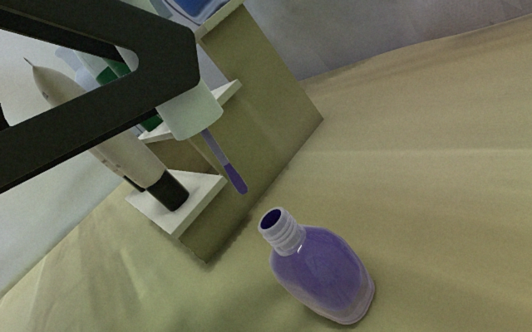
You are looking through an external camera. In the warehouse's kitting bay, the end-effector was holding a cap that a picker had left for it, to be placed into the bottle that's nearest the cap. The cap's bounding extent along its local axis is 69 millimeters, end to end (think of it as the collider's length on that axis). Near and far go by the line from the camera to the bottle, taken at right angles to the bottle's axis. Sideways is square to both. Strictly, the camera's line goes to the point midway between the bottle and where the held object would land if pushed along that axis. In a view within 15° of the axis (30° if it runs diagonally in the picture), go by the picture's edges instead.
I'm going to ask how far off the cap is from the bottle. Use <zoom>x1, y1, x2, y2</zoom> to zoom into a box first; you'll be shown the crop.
<zoom>180, 110, 330, 260</zoom>
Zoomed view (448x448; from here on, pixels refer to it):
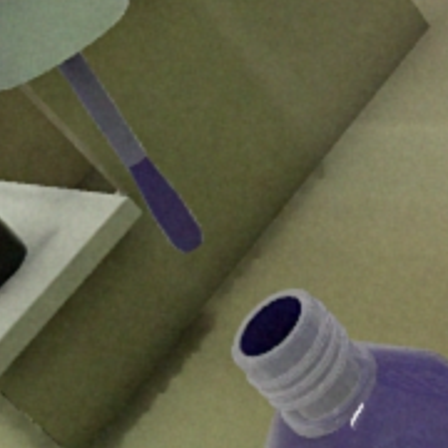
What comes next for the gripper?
Swing the cap's rear end 9° left, pivoting on its lower end. Shift the cap 1.8 mm to the near side. Then slide it straight in.
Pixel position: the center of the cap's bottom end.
[192, 245]
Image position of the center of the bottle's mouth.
[269, 325]
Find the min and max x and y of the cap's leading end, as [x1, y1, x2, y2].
[177, 234, 207, 256]
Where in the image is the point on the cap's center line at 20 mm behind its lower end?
[99, 104]
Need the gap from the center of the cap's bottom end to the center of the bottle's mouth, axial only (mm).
13.8 mm
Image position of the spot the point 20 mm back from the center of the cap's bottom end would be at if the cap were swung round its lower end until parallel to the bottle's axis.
[76, 122]
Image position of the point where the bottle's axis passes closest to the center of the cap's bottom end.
[197, 249]
